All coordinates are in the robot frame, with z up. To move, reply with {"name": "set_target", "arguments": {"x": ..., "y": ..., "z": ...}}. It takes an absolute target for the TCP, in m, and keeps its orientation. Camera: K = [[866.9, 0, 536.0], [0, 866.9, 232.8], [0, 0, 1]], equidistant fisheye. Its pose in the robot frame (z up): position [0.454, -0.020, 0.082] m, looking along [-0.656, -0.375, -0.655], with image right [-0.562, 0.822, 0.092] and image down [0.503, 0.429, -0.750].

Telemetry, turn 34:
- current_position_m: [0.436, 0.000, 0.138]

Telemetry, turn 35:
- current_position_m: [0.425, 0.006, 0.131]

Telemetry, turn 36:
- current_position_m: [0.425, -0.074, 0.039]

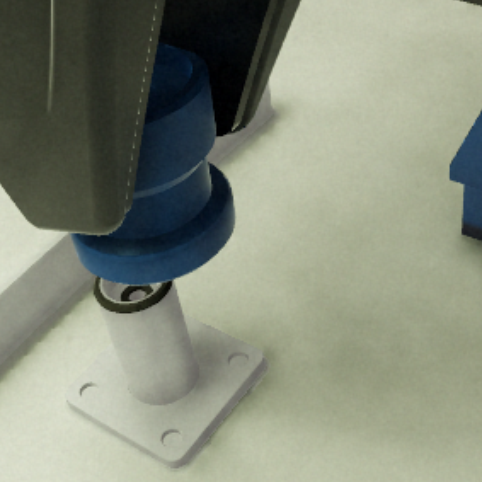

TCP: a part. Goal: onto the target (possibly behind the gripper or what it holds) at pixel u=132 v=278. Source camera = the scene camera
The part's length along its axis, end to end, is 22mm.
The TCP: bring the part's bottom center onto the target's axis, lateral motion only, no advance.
{"name": "set_target", "arguments": {"x": 0.426, "y": -0.081, "z": 0.039}}
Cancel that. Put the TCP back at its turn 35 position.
{"name": "set_target", "arguments": {"x": 0.425, "y": 0.006, "z": 0.131}}
